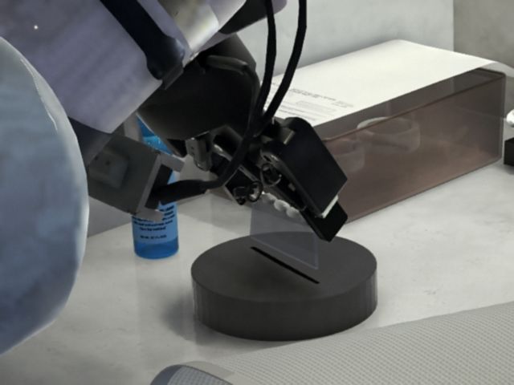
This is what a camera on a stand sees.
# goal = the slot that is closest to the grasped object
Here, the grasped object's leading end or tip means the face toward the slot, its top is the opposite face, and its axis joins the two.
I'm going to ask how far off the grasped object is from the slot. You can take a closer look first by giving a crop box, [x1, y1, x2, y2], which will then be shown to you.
[200, 160, 330, 290]
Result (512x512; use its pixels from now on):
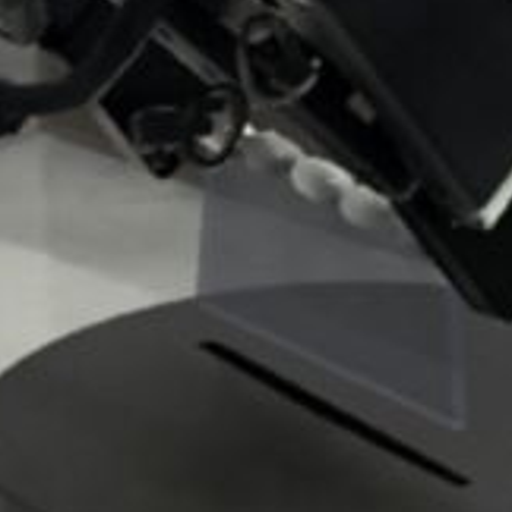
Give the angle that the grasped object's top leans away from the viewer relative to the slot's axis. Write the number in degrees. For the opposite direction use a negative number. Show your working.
Leading end at (327, 366)
30 mm back along its center line: (321, 190)
If it were straight, that would be at (319, 192)
The difference has a component of 2.3 px away from the viewer
At about 2.21 px/mm, that's 2.3 / 2.21 = 1.0 mm
Its top leans asin(1.0 / 30) = 2° that way, so its leading end points toward the viewer
Answer: 2
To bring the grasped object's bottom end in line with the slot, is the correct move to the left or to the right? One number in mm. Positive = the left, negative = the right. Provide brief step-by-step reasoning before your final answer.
Leading end at (327, 366), slot at (329, 412)
Gap along the axis ≈ 7.9 mm
Pushed straight in, it lands at (329, 411)
Its miss has a component of 0.3 px to the left
Scale that way ≈ 6.22 px/mm
Offset = 0.3 / 6.22 = 0.0 mm
Answer: 0.0
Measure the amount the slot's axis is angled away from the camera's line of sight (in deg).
67 degrees
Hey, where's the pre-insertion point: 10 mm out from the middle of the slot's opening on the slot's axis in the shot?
(326, 355)
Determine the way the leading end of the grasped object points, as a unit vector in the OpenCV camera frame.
[0.03, 0.95, 0.31]
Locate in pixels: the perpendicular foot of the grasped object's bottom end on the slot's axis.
(327, 367)
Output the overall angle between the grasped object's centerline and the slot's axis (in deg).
2 degrees
